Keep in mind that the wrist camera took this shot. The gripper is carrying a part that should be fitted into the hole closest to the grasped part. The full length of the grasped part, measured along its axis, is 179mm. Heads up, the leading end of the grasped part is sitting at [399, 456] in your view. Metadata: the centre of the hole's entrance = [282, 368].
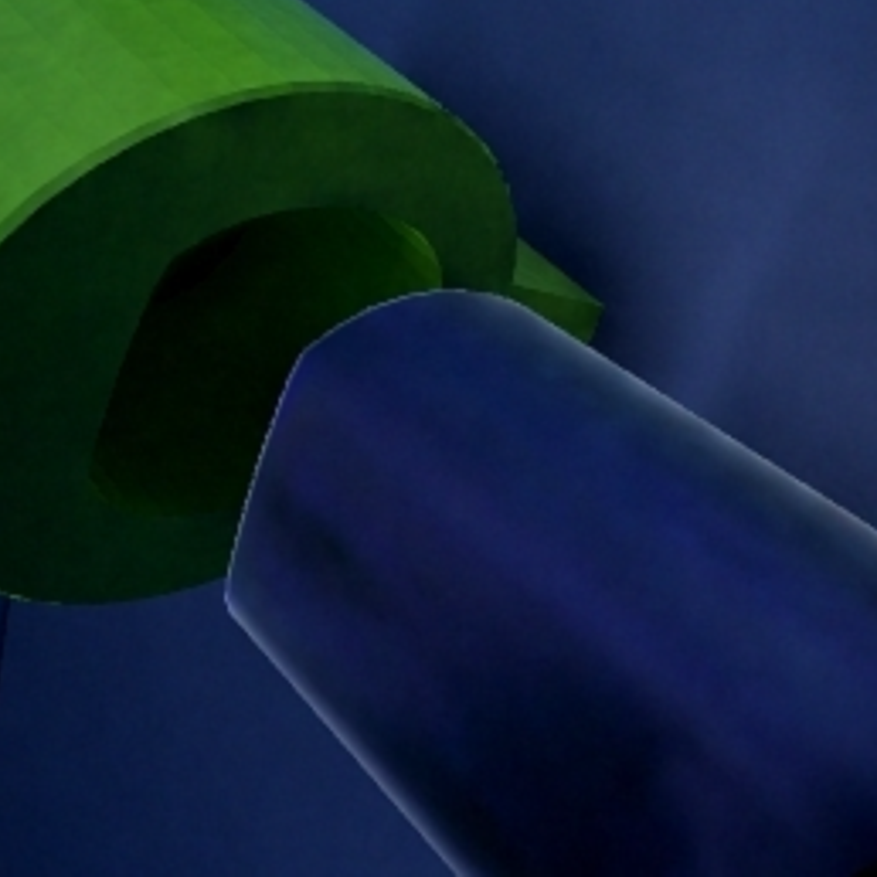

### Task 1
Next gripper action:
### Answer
Swing the part's tail end 4° to the left and 8° away from the viewer, pivoting on its leading end. Move the part 0.20 cm to the left and 0.14 cm toward the viewer. Then guide it straight in.
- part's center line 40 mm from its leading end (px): [774, 772]
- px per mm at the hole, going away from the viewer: 7.3
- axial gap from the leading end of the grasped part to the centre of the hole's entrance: 1.41 cm
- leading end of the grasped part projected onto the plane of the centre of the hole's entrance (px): [307, 361]
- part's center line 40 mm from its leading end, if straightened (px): [749, 819]
